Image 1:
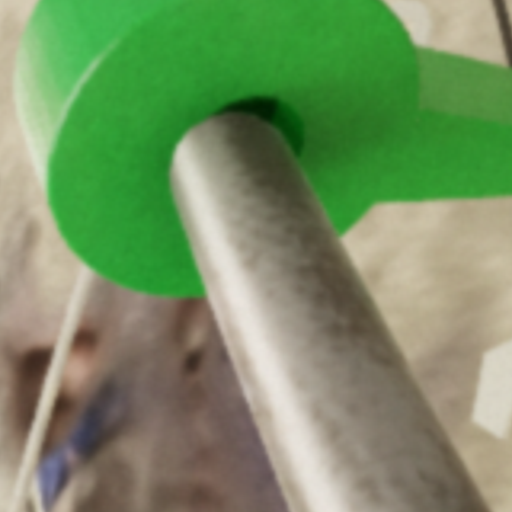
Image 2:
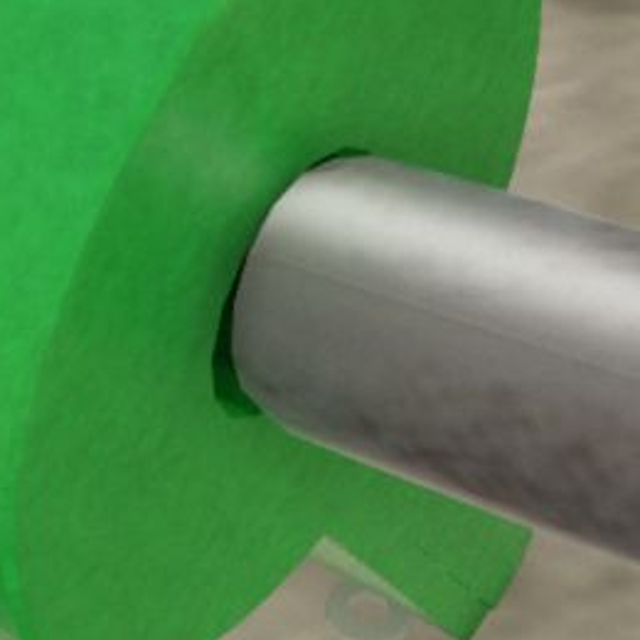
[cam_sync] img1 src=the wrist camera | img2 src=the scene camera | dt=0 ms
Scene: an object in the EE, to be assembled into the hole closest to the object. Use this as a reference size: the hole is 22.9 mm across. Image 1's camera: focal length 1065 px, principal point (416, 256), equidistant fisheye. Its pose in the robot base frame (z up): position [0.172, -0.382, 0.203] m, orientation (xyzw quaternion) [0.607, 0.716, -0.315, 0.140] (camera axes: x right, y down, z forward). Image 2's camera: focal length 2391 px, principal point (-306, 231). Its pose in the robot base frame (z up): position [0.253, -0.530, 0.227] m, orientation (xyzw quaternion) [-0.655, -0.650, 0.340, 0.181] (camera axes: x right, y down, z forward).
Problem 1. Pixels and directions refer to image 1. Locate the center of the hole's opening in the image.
(245, 150)

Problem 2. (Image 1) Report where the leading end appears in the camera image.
(227, 162)

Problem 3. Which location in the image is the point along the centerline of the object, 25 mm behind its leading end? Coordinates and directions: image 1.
(265, 246)

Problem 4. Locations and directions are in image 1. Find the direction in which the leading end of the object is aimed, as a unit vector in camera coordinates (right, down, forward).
[-0.37, -0.59, 0.72]

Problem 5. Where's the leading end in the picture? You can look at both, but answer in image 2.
(310, 286)

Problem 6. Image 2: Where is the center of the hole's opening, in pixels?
(299, 284)

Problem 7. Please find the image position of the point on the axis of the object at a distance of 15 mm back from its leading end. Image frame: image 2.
(489, 346)

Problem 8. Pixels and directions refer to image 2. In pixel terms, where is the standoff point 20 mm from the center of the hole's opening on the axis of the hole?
(535, 395)

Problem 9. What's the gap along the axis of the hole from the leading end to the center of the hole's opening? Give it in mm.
2.7 mm

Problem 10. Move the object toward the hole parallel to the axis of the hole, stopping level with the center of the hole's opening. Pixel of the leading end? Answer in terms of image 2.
(280, 271)

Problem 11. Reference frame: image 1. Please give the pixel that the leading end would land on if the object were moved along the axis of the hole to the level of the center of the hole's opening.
(222, 153)

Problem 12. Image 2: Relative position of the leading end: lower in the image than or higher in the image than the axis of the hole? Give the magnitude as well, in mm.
0.3 mm higher

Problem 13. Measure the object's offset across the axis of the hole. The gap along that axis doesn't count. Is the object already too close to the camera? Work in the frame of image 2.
Yes

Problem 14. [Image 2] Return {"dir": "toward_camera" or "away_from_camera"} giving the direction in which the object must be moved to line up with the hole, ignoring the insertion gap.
{"dir": "away_from_camera"}

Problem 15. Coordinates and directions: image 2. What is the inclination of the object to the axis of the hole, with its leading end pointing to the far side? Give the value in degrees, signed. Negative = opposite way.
7

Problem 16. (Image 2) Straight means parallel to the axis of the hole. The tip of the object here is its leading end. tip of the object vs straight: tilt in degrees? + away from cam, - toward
+7°

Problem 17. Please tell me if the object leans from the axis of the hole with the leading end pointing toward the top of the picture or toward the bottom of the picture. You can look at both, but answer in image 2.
Down

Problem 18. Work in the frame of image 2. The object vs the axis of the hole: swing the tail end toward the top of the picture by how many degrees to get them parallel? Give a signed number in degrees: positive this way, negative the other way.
-6
